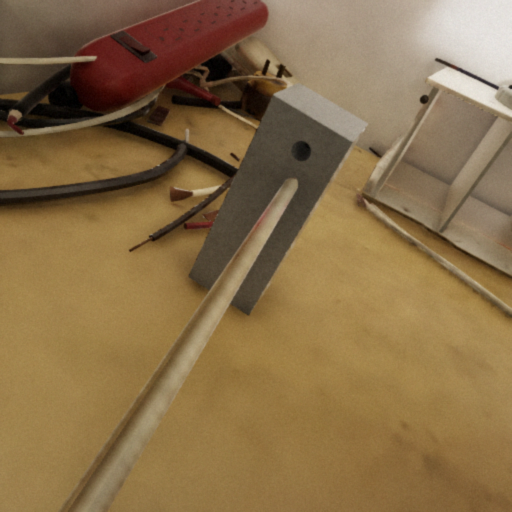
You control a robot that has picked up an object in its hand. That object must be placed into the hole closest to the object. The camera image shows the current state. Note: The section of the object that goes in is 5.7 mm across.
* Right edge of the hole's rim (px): (311, 152)

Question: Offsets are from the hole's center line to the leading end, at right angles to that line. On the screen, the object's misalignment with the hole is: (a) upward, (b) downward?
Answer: (b) downward

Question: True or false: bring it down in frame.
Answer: False
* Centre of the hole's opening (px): (301, 151)
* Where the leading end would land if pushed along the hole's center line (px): (300, 173)
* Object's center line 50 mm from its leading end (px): (265, 225)
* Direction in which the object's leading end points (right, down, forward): [0.26, -0.44, 0.86]

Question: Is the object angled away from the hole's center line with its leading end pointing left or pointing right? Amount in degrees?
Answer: Left, 6°

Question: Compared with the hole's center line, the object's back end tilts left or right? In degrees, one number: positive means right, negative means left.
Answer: +6
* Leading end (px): (294, 179)
